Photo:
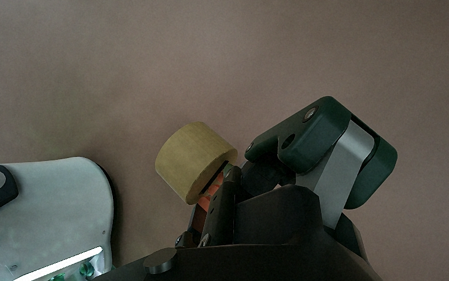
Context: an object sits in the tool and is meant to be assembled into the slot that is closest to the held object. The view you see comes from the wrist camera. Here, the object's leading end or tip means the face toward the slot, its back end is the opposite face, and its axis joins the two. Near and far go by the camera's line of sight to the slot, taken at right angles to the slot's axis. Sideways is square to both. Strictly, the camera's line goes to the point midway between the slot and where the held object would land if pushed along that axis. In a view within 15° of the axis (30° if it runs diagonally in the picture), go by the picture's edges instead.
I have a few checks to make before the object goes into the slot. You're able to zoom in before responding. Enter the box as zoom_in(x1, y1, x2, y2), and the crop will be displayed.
zoom_in(140, 130, 240, 230)
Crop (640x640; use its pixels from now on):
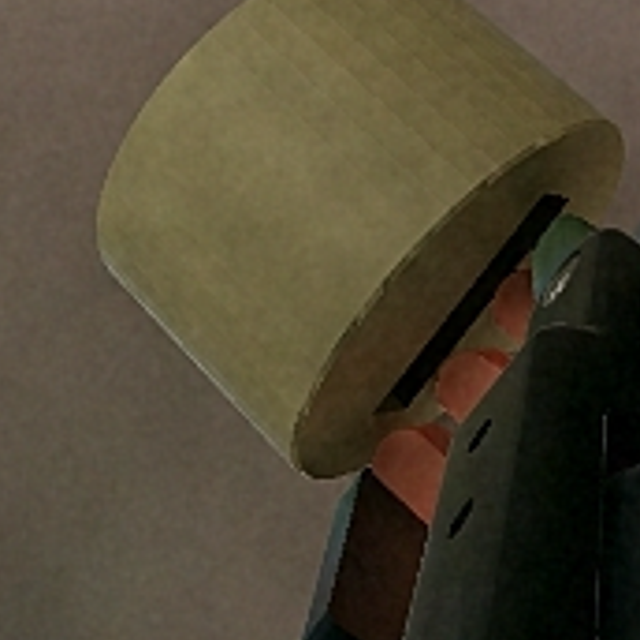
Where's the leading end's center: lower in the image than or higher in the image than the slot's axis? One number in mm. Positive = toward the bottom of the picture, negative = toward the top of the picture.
6.4
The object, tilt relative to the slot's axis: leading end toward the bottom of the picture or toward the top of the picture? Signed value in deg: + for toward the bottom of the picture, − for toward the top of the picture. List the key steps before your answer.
Leading end at (452, 360)
10 mm back along its center line: (512, 417)
If it were straight, that would be at (511, 418)
The difference has a component of 0.7 px toward the top of the picture
At about 8.77 px/mm, that's 0.7 / 8.77 = 0.1 mm
Its back end leans asin(0.1 / 10) = 1° that way, so its leading end points toward the bottom of the picture
So: 1
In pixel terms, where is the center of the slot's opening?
(472, 304)
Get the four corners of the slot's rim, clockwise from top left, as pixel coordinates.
(544, 192), (570, 198), (405, 409), (370, 415)
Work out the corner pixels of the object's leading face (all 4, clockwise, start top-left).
(517, 260), (539, 263), (390, 454), (362, 460)
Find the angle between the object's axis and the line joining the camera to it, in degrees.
74°
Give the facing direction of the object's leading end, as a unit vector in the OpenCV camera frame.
[-0.72, -0.59, 0.36]
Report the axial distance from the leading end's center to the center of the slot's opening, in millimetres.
2.7 mm
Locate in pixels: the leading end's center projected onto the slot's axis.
(488, 319)
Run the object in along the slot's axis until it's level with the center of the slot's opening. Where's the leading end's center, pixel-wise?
(436, 344)
